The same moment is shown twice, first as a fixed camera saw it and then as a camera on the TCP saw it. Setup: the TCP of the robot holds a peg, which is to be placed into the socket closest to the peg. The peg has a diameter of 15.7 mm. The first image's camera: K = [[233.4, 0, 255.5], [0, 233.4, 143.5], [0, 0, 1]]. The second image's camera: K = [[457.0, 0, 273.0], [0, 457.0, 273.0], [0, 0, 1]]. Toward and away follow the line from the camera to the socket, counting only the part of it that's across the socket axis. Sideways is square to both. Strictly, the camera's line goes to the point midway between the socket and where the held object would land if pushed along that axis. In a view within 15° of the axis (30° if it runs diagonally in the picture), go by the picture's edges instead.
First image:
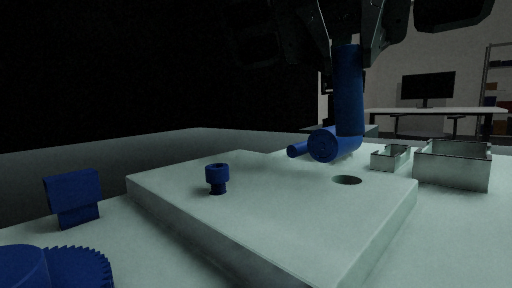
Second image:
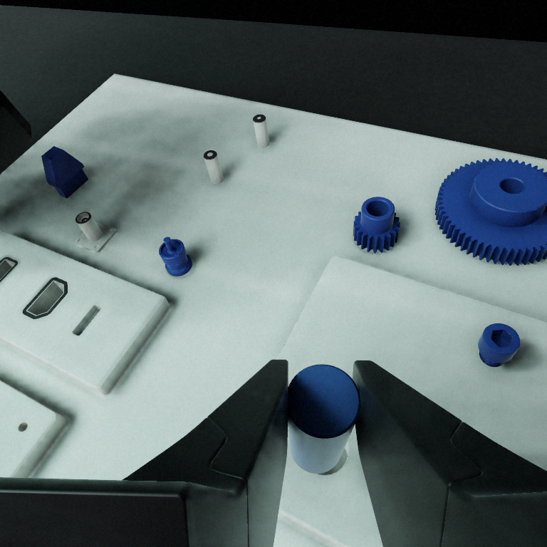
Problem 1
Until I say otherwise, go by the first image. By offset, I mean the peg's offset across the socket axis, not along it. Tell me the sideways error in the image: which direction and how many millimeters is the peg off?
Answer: Right, 1.6 mm
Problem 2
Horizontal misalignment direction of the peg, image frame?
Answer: right
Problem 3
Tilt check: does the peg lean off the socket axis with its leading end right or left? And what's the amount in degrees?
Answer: right, 5°
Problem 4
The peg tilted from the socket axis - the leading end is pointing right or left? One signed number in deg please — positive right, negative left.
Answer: 5
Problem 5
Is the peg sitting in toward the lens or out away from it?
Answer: out
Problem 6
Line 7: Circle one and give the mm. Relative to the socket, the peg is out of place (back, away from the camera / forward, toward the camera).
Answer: Back, away from the camera, 5.6 mm
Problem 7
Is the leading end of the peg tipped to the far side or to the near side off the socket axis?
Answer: near side
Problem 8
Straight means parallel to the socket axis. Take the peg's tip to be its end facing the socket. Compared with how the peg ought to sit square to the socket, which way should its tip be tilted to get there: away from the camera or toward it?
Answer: Away from the camera
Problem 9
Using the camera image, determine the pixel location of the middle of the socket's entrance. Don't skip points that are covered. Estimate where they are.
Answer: (345, 179)
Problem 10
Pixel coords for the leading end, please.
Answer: (350, 135)
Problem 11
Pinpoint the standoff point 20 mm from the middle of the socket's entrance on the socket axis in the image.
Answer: (346, 145)
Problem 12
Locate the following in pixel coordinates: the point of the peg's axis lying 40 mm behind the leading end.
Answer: (346, 64)
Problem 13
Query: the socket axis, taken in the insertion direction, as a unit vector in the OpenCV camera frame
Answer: [0.04, 0.98, 0.18]
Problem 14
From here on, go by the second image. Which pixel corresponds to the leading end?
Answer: (315, 445)
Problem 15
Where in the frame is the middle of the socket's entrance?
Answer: (324, 449)
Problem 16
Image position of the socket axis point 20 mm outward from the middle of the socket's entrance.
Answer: (321, 431)
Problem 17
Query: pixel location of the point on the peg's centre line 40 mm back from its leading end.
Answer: (321, 410)
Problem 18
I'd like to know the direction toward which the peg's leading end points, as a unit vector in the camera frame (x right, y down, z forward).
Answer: [0.05, 0.52, 0.85]
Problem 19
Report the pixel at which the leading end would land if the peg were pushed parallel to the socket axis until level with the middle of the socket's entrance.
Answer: (319, 465)
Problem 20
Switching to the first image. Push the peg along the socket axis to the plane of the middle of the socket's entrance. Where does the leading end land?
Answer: (348, 176)
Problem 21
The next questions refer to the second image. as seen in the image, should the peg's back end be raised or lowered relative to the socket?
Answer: it should be raised.
